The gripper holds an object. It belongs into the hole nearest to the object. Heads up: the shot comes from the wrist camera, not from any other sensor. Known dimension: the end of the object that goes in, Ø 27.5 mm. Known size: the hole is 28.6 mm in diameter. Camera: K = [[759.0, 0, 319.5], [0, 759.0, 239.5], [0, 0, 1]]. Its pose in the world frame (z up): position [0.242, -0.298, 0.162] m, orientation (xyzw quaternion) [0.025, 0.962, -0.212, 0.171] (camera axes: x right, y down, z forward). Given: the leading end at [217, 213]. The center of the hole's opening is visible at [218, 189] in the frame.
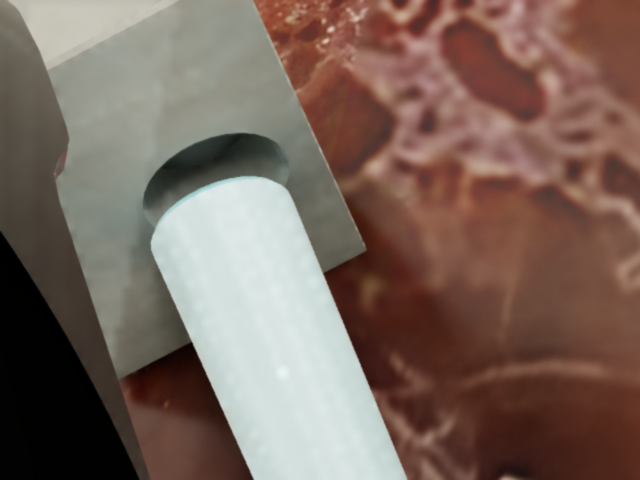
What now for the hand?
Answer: Tilt the object's tail end 6.0° toward the viewer, pivoting on its leading end. Move the object 2 mm to the right and 3 mm toward the viewer. Then push it straight in.
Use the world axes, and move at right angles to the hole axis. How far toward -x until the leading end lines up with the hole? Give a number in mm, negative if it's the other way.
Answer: 2
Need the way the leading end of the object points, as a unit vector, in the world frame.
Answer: [0.41, -0.91, 0.10]
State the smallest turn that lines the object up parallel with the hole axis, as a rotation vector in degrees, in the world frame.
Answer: [5, 3, 1]
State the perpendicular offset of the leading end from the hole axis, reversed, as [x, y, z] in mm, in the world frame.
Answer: [-2.2, -1.1, 2.0]
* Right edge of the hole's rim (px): [288, 159]
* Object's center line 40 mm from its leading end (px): [300, 405]
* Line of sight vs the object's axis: 60.1°
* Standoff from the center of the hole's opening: 3 mm
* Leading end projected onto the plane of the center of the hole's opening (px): [212, 200]
